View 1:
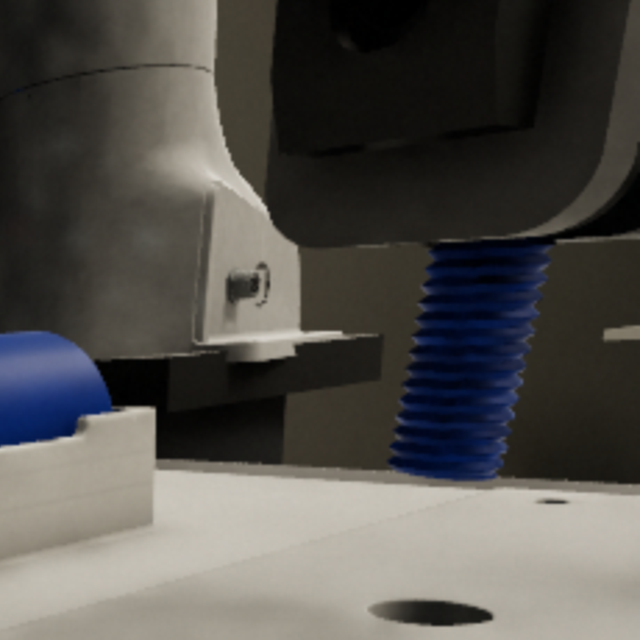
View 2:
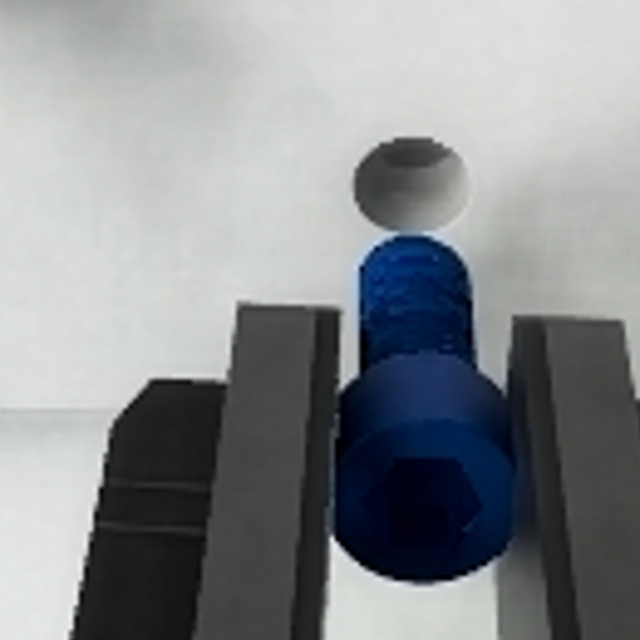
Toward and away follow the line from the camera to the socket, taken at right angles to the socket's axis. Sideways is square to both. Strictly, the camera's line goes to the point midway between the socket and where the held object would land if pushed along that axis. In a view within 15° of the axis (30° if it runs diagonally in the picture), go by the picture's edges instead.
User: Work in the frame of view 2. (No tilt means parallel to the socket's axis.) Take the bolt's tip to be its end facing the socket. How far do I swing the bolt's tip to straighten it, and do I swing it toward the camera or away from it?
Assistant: 6.5°, toward the camera
